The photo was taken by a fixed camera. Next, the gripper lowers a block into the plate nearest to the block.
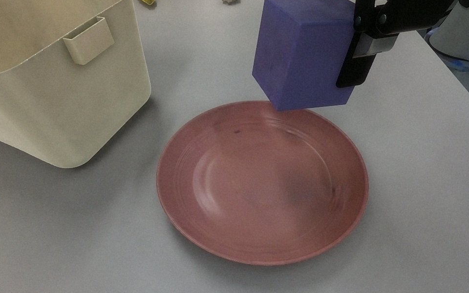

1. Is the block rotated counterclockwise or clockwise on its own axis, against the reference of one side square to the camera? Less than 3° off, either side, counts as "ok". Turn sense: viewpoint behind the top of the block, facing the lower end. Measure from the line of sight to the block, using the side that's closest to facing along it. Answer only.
counterclockwise
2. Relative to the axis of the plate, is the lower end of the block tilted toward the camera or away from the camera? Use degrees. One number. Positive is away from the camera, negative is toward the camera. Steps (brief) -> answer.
Lower end at (295, 88)
50 mm back along its center line: (315, 22)
If it were straight, that would be at (307, 26)
The difference has a component of 4.1 px away from the camera
At about 0.66 px/mm, that's 4.1 / 0.66 = 6.2 mm
Its top leans asin(6.2 / 50) = 7° that way, so its lower end points toward the camera
Answer: -7
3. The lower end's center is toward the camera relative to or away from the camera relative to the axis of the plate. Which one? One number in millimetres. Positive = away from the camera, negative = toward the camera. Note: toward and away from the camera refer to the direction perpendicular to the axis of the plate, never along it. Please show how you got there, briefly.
Lower end at (295, 88), plate at (256, 163)
Gap along the axis ≈ 62.2 mm
Pushed straight in, it lands at (285, 141)
Its miss has a component of 25.3 px away from the camera
Scale that way ≈ 0.74 px/mm
Offset = 25.3 / 0.74 = 34.2 mm
Answer: 34.2
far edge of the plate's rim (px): (267, 101)
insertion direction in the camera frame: [0.10, 0.60, 0.80]
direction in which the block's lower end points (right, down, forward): [-0.02, 0.67, 0.74]
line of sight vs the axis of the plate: 40°
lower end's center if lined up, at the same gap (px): (260, 113)
